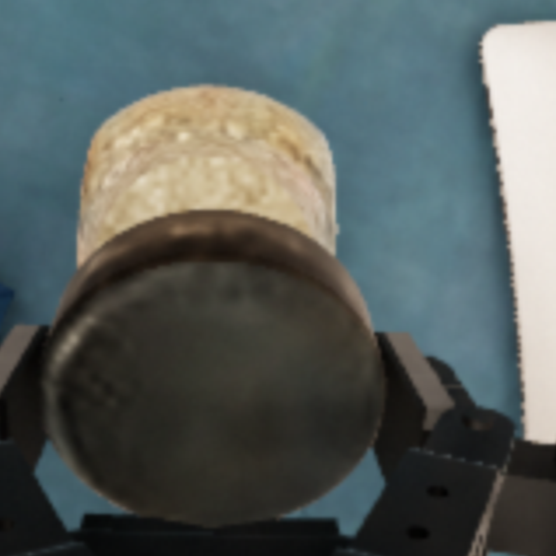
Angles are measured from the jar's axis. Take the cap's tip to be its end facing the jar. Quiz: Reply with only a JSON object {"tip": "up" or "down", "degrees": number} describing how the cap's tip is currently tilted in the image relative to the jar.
{"tip": "up", "degrees": 23}
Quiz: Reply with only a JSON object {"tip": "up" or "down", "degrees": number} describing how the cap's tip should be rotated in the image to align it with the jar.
{"tip": "down", "degrees": 23}
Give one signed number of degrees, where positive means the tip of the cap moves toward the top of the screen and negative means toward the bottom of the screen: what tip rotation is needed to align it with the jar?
-23
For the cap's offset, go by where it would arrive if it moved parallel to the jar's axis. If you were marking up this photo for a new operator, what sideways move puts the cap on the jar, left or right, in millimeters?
Left, 2.0 mm
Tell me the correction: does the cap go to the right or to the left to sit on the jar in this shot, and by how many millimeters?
To the left, 2.0 millimeters
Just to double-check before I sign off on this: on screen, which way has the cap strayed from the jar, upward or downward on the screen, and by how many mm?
Downward, 13.9 mm
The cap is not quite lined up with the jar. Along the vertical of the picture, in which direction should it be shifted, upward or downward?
Upward
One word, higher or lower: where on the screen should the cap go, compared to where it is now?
higher
